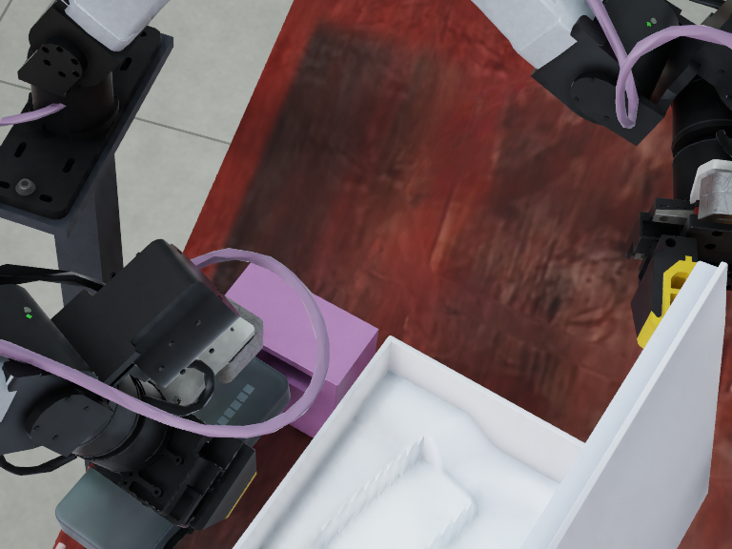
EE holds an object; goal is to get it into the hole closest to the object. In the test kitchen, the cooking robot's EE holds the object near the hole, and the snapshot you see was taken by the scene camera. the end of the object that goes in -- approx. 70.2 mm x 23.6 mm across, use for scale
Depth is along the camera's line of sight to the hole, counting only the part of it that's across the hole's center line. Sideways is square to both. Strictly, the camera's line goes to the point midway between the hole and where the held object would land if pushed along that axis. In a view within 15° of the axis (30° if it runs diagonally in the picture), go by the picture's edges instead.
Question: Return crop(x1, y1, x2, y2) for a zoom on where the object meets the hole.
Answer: crop(40, 139, 450, 549)
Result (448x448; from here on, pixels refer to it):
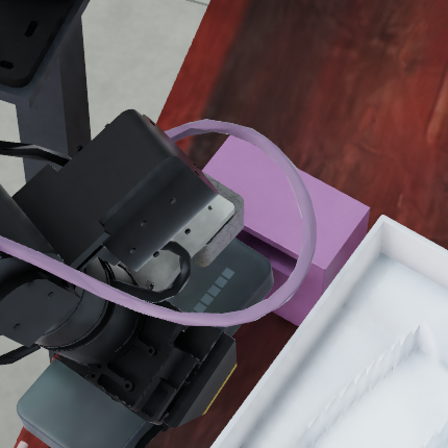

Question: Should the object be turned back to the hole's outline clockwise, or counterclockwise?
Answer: clockwise

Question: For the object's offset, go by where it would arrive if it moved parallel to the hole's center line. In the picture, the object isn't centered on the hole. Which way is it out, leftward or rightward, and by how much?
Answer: Leftward, 9.3 mm

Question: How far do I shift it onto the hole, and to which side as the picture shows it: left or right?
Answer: 9.3 mm to the right

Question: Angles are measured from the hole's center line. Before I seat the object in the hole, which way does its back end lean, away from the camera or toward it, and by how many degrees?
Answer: Away from the camera, by 8 degrees.

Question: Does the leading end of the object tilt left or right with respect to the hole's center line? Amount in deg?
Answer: Right, 3 degrees

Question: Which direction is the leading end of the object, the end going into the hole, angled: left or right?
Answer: right

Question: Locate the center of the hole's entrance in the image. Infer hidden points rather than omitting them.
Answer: (250, 244)

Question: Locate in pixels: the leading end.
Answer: (233, 242)

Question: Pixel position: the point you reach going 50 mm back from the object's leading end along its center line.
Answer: (182, 302)

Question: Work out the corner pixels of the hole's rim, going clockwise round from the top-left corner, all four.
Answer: (203, 207), (300, 261), (298, 281), (202, 228)

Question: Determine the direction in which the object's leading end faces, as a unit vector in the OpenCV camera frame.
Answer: [0.59, -0.71, 0.39]

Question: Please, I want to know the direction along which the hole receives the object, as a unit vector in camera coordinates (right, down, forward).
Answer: [0.51, -0.69, 0.52]

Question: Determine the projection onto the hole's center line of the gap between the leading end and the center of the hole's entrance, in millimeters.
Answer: 7.2 mm

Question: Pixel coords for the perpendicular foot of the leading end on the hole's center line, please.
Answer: (244, 253)

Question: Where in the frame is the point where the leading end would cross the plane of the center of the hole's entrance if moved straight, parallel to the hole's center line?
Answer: (240, 234)

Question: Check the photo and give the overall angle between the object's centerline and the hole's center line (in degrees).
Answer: 9 degrees
